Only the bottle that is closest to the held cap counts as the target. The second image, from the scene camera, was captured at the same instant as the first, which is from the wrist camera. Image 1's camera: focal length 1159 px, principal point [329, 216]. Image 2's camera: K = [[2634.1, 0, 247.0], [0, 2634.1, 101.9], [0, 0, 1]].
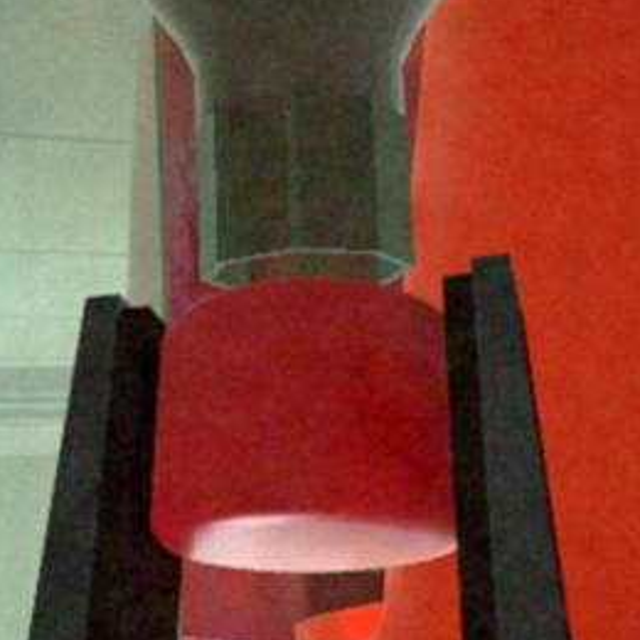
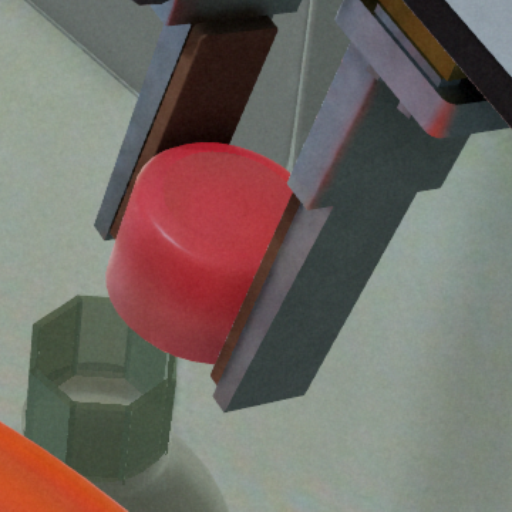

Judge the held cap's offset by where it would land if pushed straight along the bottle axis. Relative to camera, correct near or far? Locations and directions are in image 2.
Near
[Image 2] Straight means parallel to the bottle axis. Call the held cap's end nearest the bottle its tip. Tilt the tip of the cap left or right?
Right
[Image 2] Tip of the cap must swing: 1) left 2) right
2
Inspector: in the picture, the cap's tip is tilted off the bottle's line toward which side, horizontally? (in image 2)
Left
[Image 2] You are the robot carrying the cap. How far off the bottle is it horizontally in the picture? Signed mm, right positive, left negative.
+14.1 mm
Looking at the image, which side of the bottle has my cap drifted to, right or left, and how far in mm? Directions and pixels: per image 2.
Right, 14.1 mm
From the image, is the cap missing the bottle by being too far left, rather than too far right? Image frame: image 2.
No
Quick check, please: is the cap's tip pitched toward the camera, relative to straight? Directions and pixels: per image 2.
Yes
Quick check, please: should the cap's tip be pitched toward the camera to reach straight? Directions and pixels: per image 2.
No
